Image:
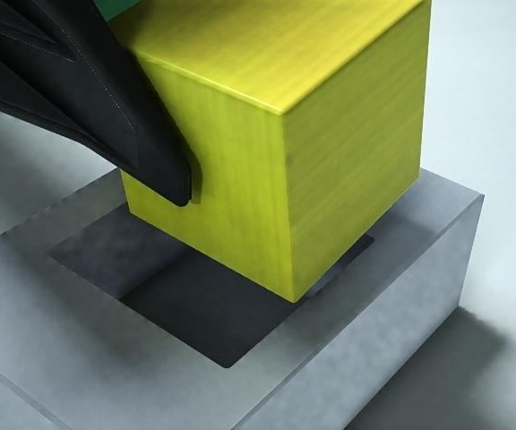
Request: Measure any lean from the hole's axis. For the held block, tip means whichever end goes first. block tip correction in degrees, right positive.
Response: -6.2
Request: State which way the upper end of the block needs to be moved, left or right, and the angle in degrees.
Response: Right, 6.2 degrees
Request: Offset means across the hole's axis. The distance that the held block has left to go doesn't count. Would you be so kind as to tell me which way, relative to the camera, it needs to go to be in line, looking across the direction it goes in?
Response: Toward the camera
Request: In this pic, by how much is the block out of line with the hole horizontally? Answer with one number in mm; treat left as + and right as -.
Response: -14 mm
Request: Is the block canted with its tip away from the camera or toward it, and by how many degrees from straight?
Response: Tip away from the camera, 5.9°
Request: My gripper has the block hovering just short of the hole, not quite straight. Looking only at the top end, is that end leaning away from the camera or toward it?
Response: Toward the camera.
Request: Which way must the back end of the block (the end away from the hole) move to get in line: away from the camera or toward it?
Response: Away from the camera
